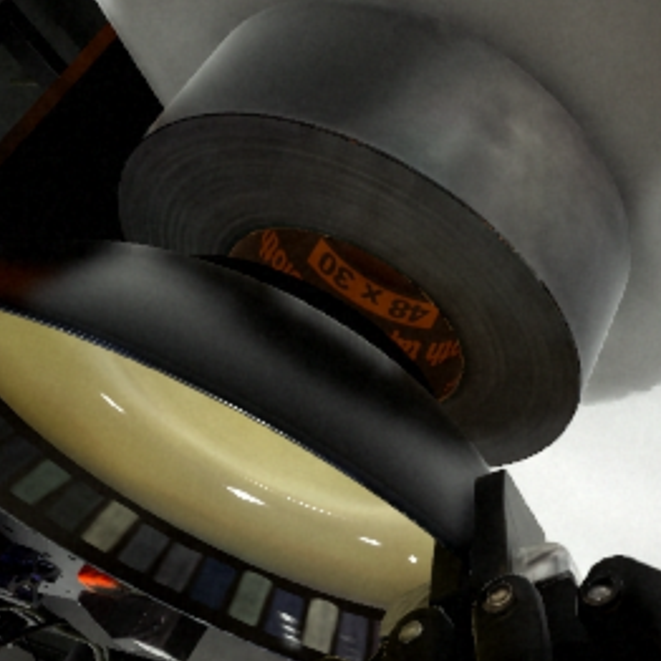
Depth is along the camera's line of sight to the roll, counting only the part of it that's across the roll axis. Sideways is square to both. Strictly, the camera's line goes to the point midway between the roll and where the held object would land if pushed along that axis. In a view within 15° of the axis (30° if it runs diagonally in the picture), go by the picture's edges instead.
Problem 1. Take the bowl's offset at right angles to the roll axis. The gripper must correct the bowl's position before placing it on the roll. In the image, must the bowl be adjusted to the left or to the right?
To the right
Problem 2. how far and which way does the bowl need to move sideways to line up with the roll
6 mm right
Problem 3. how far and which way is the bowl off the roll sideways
6 mm left
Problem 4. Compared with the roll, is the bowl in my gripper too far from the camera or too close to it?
It's too far from the camera.
